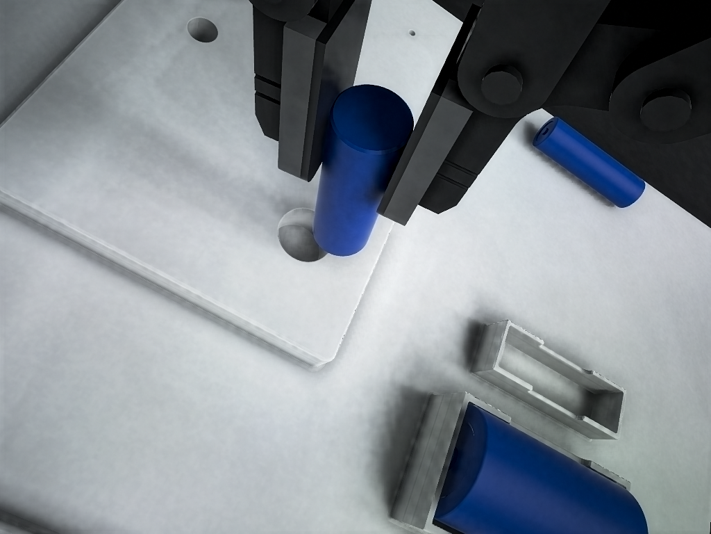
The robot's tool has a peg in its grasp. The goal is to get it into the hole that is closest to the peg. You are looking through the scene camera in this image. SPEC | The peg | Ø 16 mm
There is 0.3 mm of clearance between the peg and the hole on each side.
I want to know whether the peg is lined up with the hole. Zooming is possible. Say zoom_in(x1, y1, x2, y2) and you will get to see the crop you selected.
zoom_in(260, 90, 570, 400)
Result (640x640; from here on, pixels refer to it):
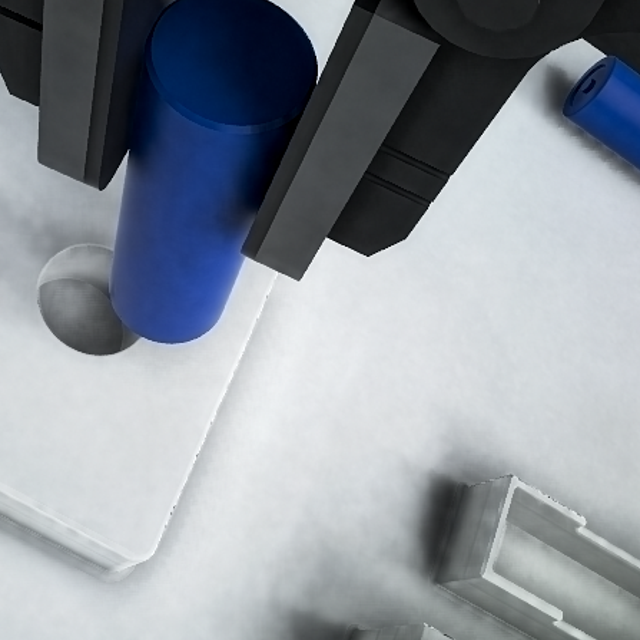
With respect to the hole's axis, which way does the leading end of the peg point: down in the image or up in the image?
down
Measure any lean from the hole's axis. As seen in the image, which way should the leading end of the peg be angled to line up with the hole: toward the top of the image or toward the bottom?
top
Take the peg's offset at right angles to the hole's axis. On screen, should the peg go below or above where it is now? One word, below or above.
above
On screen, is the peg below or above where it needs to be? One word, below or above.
below
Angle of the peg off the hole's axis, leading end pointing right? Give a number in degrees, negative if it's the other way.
12.8
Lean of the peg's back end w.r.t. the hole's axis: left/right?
left
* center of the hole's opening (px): x=95, y=298
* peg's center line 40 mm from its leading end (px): x=216, y=114
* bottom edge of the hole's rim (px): x=93, y=354
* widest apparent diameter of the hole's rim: 117 px
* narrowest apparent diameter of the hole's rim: 104 px
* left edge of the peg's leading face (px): x=108, y=287
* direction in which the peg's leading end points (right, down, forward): [-0.15, 0.37, 0.92]
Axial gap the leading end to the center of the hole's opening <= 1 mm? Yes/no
no
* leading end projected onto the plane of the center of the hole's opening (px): x=137, y=321
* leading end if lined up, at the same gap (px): x=122, y=265
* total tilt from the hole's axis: 13.3°
